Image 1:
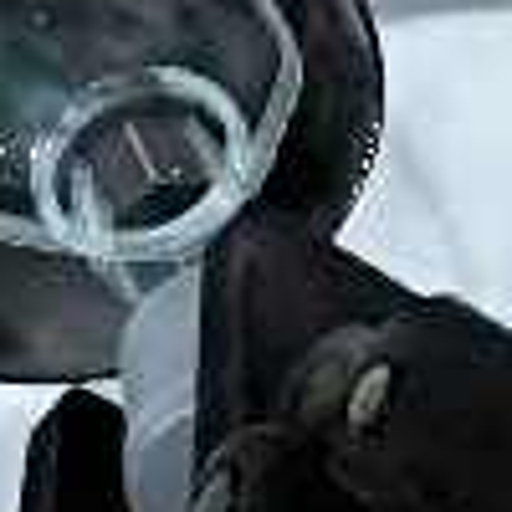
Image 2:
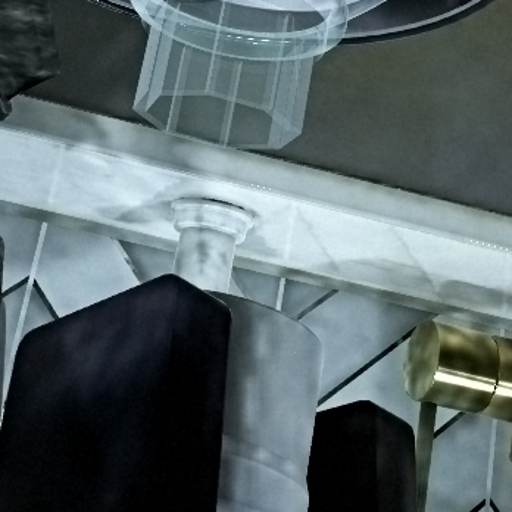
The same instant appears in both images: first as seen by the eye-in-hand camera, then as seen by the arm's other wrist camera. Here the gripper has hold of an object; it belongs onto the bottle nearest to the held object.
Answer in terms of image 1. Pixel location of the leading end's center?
(239, 347)
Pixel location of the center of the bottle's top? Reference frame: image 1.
(176, 239)
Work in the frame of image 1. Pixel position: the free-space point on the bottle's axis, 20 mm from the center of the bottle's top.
(233, 359)
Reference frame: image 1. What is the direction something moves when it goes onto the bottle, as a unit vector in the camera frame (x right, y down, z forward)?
[-0.32, -0.57, 0.76]
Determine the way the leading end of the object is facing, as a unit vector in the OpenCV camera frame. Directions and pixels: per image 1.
[-0.12, -0.61, 0.78]
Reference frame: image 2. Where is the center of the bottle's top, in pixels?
(216, 121)
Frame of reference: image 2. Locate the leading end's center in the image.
(209, 336)
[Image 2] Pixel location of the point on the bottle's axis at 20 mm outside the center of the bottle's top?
(180, 307)
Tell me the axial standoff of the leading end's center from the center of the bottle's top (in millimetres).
22.2 mm
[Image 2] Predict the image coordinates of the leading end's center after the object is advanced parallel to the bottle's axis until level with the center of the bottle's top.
(246, 128)
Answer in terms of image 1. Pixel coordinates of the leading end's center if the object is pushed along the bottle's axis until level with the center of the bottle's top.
(175, 214)
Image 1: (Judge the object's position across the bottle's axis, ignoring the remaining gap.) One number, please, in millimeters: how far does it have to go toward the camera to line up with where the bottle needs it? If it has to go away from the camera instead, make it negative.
-3.1 mm
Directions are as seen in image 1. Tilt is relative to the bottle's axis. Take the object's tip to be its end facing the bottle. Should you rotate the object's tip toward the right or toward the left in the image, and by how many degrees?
Toward the left, 12°
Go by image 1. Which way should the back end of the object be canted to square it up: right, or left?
It should be canted right.
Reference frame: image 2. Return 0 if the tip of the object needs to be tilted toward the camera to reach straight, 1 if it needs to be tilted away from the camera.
0
